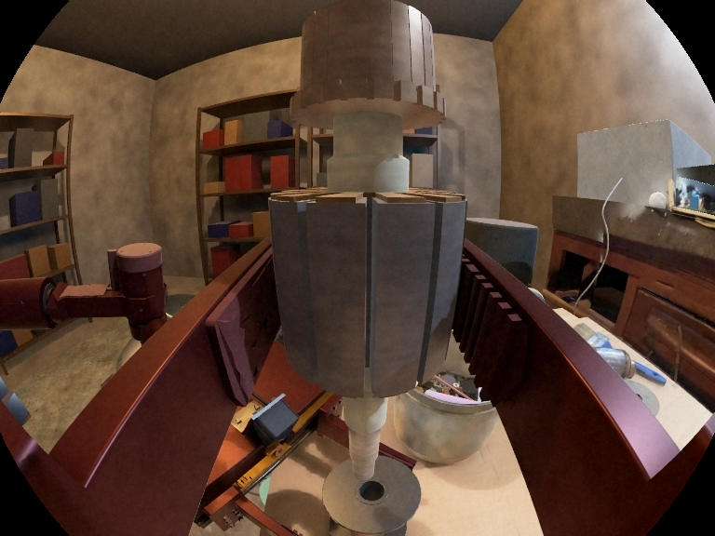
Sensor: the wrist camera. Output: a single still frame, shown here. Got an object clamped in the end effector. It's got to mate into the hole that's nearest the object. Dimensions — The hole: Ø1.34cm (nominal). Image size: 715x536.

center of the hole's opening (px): x=371, y=490
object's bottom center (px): x=363, y=472
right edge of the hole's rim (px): x=384, y=491
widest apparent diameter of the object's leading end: 21 px
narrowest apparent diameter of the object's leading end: 17 px
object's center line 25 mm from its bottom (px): x=364, y=446
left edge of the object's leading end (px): x=352, y=471
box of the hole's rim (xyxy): [359, 481, 384, 500]
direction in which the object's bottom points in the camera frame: [0.00, 0.94, 0.33]
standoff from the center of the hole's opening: 29.5 mm
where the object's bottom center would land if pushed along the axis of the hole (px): x=362, y=497
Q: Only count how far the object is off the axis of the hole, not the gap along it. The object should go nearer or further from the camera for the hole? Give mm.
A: Further, 5.1 mm.
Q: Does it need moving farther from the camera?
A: Yes.
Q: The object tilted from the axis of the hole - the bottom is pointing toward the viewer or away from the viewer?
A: away
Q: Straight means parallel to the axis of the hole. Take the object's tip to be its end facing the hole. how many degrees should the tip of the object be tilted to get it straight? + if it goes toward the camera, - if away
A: +4°
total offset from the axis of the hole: 7.1 mm
